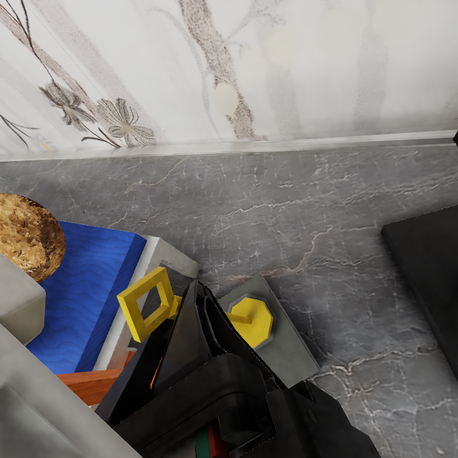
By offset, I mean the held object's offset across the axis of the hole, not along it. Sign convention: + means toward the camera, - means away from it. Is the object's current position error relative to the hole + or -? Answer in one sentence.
The error is +.

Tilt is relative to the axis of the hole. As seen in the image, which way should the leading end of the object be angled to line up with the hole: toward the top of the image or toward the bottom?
bottom

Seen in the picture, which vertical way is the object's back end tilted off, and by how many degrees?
Down, 4°

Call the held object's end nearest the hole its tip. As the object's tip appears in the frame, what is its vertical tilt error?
Tip tilted up

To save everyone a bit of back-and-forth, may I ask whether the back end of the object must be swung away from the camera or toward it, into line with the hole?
Toward

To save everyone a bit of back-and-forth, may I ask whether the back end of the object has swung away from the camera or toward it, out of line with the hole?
Away
